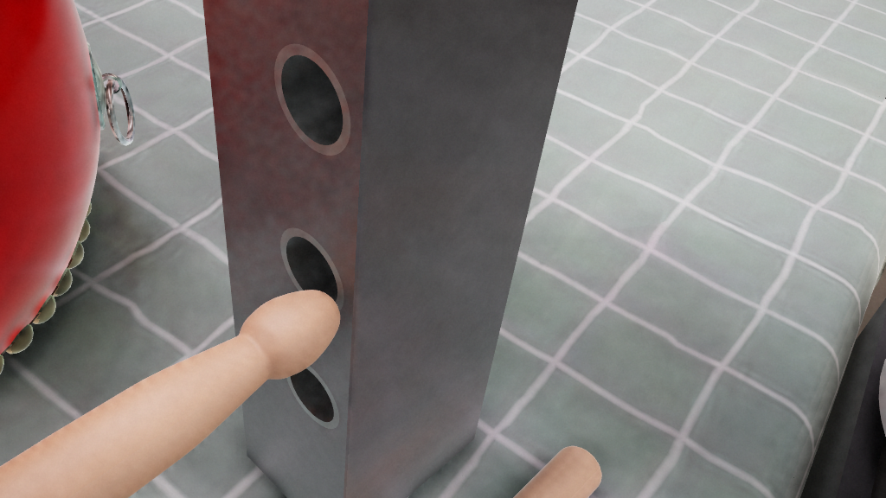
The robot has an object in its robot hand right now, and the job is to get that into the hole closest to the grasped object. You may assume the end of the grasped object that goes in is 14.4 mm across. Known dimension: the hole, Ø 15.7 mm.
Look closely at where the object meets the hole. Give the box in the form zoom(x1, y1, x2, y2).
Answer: zoom(50, 38, 510, 498)
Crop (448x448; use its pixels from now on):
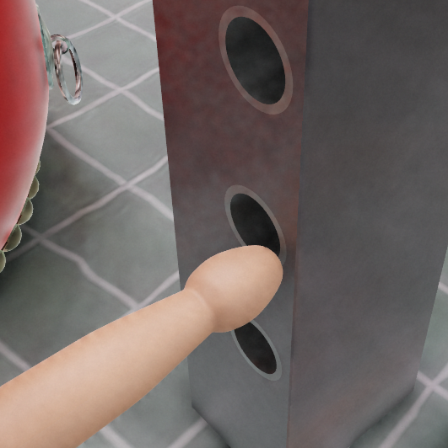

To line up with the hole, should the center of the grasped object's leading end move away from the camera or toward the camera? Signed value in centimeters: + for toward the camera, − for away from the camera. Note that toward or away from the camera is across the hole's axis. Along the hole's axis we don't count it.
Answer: -0.57

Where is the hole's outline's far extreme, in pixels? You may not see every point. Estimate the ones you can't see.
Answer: (240, 237)

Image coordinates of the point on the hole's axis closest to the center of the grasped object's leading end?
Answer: (243, 234)

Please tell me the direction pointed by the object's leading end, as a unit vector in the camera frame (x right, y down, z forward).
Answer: [0.67, -0.46, 0.58]

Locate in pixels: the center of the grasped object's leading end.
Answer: (274, 259)

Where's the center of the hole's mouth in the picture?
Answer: (254, 227)

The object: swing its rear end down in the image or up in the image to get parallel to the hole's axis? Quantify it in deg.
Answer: up, 1.2°

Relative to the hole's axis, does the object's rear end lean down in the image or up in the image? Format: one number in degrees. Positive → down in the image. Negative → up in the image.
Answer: 1.2

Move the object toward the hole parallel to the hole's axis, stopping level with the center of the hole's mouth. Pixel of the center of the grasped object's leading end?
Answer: (285, 252)

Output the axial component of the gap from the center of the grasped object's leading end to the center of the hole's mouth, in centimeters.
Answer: 0.29 cm

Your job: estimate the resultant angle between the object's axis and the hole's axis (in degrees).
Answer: 1.2°
